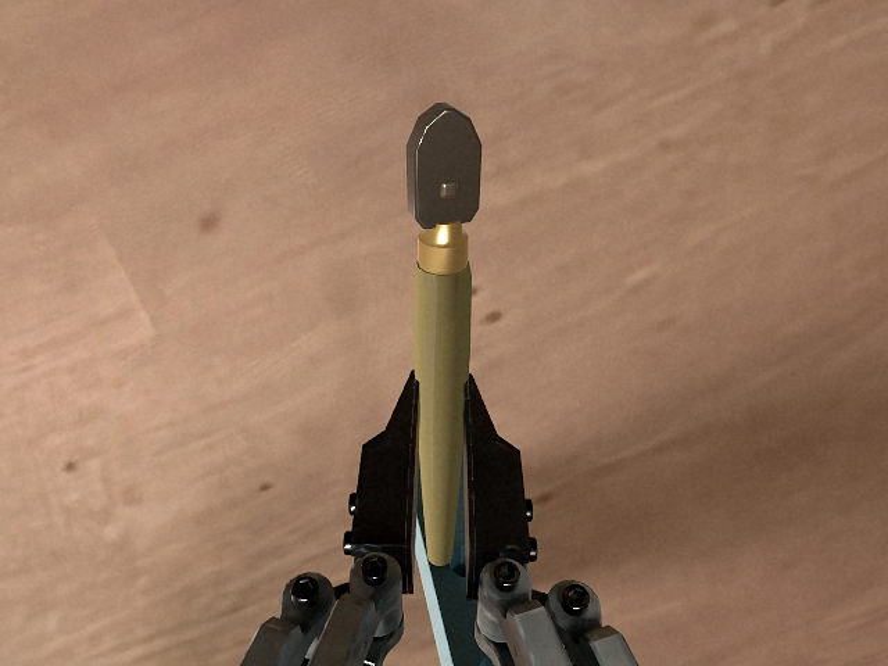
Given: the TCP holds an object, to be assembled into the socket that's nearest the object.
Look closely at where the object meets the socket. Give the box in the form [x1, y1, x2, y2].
[370, 450, 540, 620]
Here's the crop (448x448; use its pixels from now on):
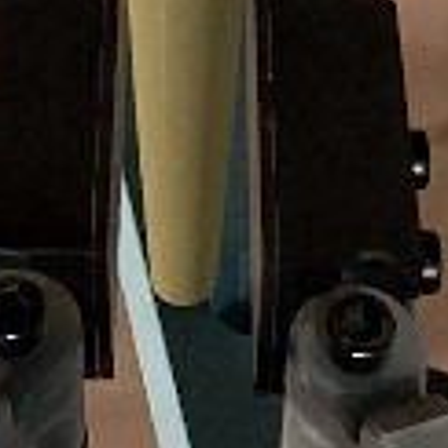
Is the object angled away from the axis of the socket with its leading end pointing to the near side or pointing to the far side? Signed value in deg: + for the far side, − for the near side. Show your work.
Leading end at (183, 277)
50 mm back along its center line: (186, 3)
If it were straight, that would be at (179, 26)
The difference has a component of 23.4 px to the far side
At about 6.83 px/mm, that's 23.4 / 6.83 = 3.4 mm
Its tail end leans asin(3.4 / 50) = 4° that way, so its leading end points to the near side
Answer: -4
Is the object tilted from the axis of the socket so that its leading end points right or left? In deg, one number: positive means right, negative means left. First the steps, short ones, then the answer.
Leading end at (183, 277)
50 mm back along its center line: (186, 3)
If it were straight, that would be at (179, 26)
The difference has a component of 6.6 px right
At about 8.9 px/mm, that's 6.6 / 8.9 = 0.7 mm
Its tail end leans asin(0.7 / 50) = 1° that way, so its leading end points left
Answer: -1
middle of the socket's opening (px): (258, 291)
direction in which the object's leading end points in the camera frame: [-0.01, 0.82, 0.57]
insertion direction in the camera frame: [0.01, 0.78, 0.63]
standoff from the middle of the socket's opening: 0.4 mm
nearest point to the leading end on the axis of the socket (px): (258, 289)
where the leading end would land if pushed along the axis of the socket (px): (183, 279)
